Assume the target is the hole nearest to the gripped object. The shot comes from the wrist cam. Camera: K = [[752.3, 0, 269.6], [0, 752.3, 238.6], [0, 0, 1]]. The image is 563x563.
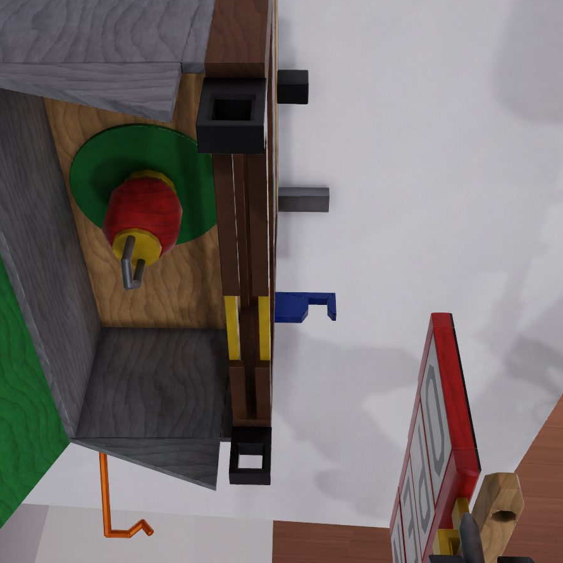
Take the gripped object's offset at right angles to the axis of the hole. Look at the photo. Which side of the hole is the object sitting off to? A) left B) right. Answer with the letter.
A
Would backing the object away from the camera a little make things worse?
No
